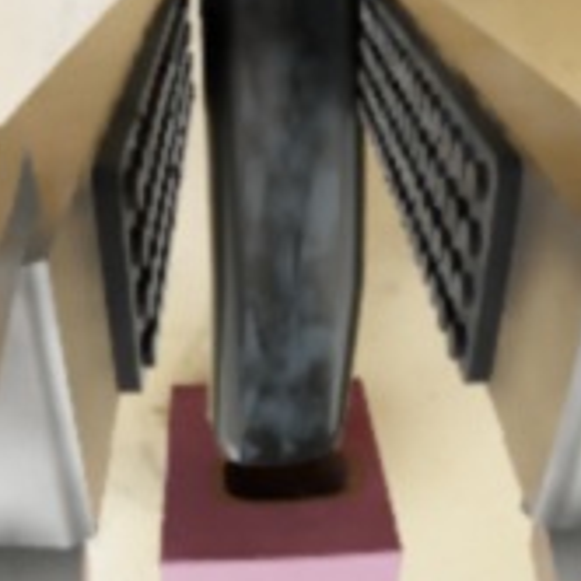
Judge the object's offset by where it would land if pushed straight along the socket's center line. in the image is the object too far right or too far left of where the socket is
too far left
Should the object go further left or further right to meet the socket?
right
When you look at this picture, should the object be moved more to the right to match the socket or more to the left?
right
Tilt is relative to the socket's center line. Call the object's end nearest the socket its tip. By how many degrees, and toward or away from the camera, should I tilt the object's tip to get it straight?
2 degrees, toward the camera.
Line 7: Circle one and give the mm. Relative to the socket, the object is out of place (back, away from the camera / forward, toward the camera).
Forward, toward the camera, 4.2 mm
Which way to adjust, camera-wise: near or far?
Far.
